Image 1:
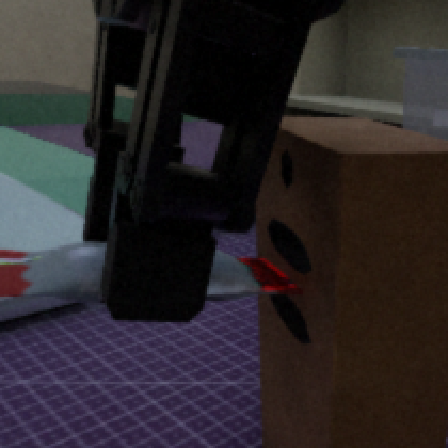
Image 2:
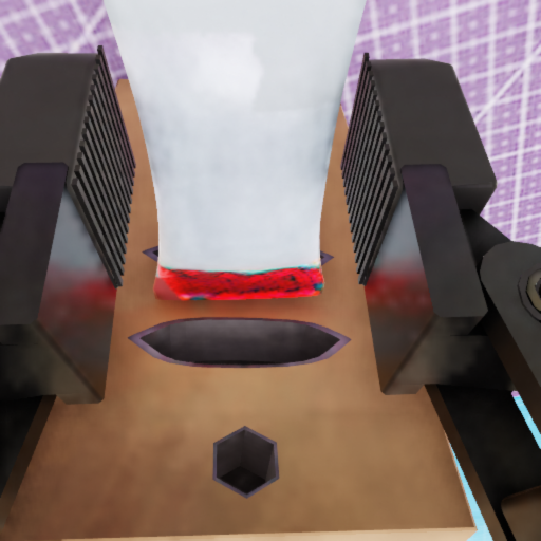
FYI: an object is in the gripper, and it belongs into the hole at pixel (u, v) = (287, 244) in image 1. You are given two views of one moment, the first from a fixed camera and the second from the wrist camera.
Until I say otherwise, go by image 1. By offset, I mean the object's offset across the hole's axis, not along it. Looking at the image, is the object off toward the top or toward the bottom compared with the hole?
It's off toward the bottom of the image.
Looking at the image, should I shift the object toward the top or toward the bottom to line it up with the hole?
Shift it toward the top of the image.
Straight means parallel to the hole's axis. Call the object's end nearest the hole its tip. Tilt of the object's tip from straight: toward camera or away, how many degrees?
Away, 7.3°
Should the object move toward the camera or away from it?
toward
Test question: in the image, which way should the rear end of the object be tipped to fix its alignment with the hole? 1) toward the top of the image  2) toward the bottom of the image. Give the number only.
2
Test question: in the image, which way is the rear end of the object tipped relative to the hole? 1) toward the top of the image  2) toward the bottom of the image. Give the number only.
1
